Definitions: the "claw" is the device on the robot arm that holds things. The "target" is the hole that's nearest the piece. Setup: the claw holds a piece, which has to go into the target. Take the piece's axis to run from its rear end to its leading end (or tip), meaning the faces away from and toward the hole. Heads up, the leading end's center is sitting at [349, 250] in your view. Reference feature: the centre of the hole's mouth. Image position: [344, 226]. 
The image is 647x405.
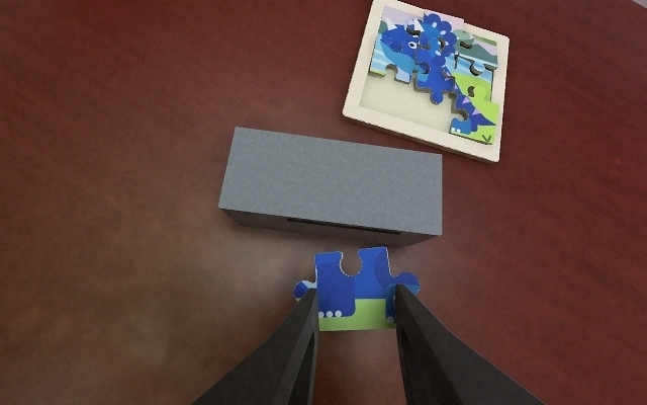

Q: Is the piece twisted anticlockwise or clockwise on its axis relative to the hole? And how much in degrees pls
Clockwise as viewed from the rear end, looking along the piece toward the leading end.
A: anticlockwise, 21°
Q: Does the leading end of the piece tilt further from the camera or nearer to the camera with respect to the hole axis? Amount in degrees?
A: 0°
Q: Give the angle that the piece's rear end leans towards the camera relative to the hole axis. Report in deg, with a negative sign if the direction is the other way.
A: 0
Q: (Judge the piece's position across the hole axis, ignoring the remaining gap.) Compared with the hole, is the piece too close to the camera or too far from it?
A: Too close
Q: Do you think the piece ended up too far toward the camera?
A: Yes
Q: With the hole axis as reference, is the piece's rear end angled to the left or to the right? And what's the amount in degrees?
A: right, 10°
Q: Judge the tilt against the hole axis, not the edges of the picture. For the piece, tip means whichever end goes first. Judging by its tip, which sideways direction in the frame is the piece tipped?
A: Left
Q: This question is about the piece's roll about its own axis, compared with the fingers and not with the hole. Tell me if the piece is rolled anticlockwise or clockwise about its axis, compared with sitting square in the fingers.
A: anticlockwise
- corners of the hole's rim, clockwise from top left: [286, 218], [402, 232], [398, 234], [287, 221]
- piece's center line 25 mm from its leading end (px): [356, 317]
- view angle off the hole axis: 78°
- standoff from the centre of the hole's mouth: 12.3 mm
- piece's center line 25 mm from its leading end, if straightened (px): [344, 316]
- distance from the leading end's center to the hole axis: 13.8 mm
